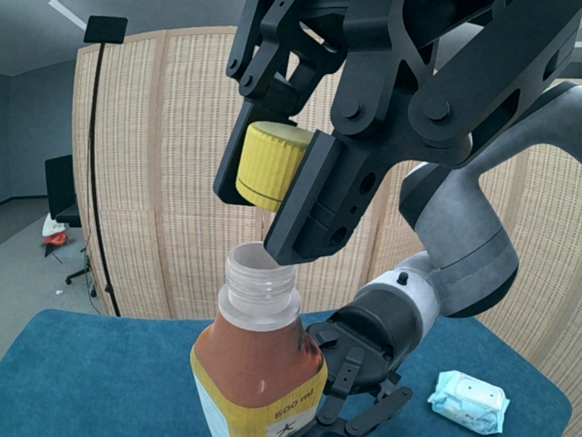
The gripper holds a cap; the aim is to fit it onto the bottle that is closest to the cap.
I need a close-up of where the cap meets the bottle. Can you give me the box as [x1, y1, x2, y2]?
[160, 110, 400, 350]
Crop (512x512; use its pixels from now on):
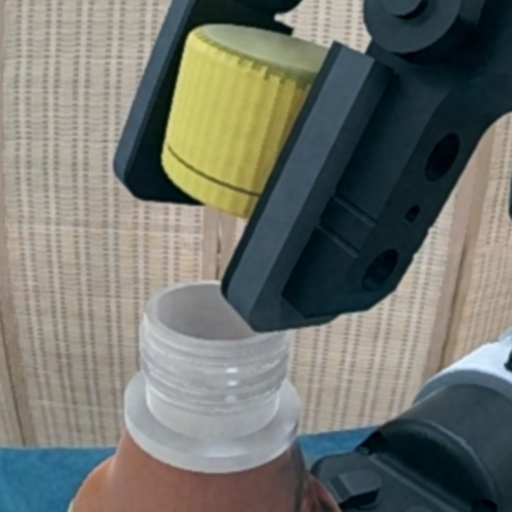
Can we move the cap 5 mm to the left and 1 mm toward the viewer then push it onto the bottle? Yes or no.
No. Tilt the cap's rear end 9 degrees to the left and 12 degrees away from the viewer, pivoting on its lower end. Then make that move, and push it straight on.
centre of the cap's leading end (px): [256, 177]
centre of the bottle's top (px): [216, 309]
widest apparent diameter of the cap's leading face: 193 px
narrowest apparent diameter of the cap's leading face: 79 px
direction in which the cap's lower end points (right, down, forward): [-0.26, 0.84, 0.47]
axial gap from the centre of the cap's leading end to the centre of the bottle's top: 23 mm
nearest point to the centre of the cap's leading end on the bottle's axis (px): [224, 176]
